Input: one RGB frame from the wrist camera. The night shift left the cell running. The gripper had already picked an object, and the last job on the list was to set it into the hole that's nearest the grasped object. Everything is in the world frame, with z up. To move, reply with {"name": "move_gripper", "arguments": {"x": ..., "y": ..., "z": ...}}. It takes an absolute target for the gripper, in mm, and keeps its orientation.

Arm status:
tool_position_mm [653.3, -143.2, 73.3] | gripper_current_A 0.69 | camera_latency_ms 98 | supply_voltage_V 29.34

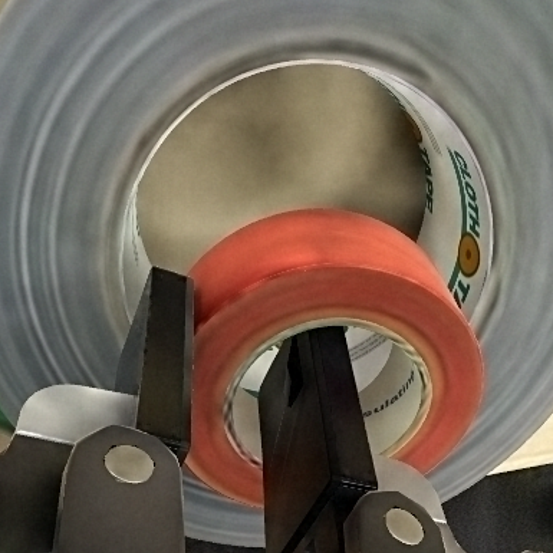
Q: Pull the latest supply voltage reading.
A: 29.34 V

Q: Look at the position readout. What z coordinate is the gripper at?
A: 73.3
